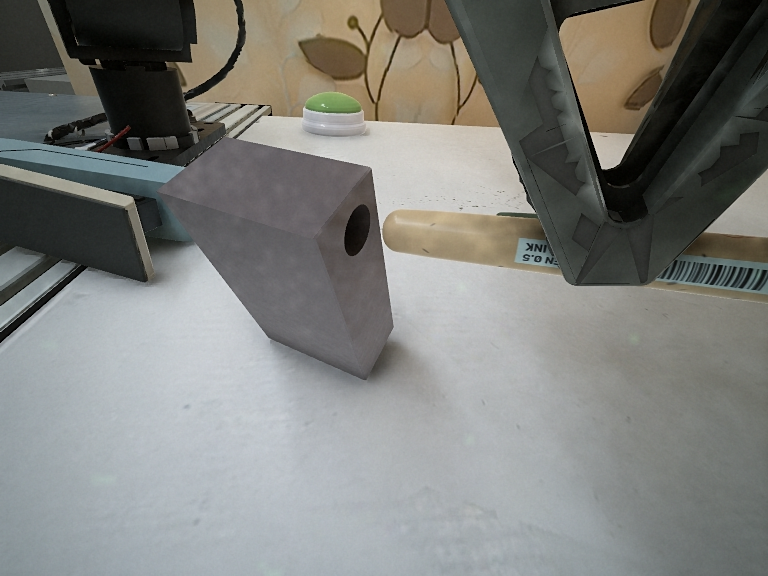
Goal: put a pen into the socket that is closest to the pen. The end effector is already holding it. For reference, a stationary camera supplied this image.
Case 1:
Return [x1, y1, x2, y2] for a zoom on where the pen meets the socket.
[290, 120, 550, 380]
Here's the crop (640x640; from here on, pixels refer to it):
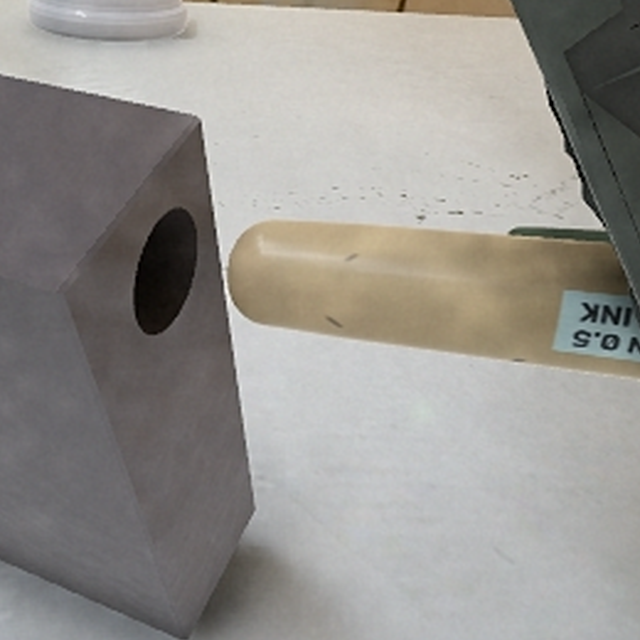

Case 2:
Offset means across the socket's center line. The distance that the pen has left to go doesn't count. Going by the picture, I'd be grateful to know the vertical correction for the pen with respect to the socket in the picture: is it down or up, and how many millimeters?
Down, 2.0 mm

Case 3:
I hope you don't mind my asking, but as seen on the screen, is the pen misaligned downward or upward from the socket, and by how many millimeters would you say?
Upward, 2.0 mm

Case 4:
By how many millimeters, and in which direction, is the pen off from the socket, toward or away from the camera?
4.9 mm away from the camera

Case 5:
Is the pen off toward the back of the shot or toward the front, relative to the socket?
Toward the back

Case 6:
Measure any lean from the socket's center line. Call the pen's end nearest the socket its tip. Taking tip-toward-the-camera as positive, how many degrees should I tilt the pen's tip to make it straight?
-6 degrees

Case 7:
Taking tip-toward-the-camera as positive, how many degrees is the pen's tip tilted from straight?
6 degrees

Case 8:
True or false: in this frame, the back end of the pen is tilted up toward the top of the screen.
True

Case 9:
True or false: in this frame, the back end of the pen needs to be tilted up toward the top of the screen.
False

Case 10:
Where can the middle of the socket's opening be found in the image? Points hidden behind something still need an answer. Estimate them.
(167, 272)

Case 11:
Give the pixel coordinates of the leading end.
(231, 268)

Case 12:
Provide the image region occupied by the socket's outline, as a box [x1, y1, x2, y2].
[133, 207, 197, 335]

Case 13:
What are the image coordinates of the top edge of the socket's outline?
(183, 208)

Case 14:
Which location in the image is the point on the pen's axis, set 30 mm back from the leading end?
(548, 303)

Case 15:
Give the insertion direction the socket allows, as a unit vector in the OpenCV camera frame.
[-0.90, -0.30, 0.32]

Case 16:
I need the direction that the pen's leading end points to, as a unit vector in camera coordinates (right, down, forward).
[-0.96, -0.15, 0.25]

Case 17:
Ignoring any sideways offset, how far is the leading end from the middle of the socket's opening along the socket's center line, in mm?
4.3 mm

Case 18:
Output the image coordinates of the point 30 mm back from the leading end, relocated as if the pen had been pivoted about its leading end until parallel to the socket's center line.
(537, 352)

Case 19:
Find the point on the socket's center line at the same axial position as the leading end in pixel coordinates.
(207, 283)

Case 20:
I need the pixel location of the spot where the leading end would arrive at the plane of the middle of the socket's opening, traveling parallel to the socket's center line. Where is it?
(193, 258)

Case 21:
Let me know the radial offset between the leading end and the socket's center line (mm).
5.3 mm

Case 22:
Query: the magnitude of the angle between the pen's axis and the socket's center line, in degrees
10 degrees
